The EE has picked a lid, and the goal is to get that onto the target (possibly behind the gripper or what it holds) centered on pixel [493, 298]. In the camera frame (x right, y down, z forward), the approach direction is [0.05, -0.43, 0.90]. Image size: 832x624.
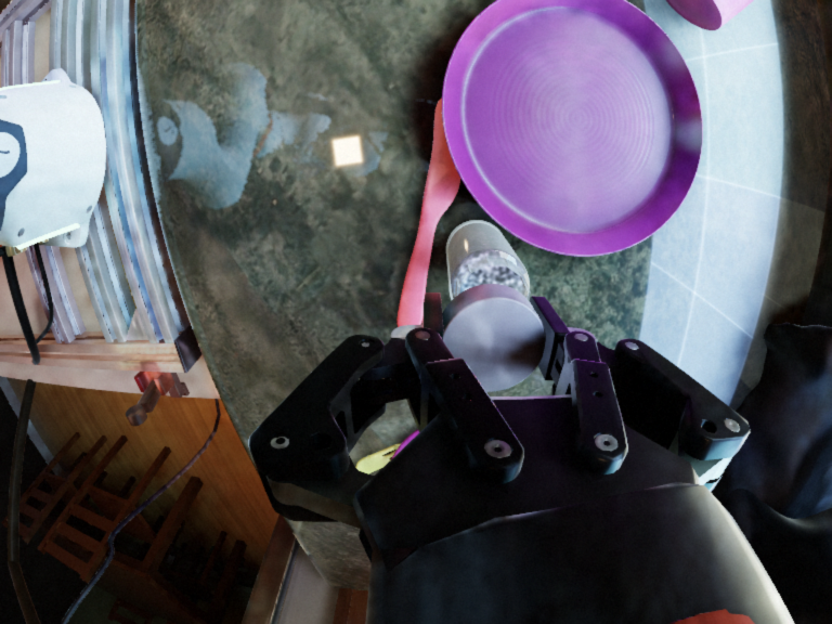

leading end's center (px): [488, 330]
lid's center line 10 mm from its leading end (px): [491, 342]
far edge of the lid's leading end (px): [499, 370]
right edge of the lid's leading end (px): [535, 315]
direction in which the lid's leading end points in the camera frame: [0.02, -0.41, 0.91]
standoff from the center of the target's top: 26.2 mm
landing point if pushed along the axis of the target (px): [481, 305]
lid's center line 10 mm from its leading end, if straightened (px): [491, 342]
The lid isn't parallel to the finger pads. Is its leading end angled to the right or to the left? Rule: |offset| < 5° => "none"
none
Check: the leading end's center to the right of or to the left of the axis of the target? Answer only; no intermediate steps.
left
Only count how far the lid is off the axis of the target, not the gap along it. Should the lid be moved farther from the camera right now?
No
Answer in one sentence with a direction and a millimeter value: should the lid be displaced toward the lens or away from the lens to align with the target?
It should be displaced 1.7 mm toward the lens.
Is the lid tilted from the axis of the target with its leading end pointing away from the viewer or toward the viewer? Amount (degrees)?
away, 0.1°
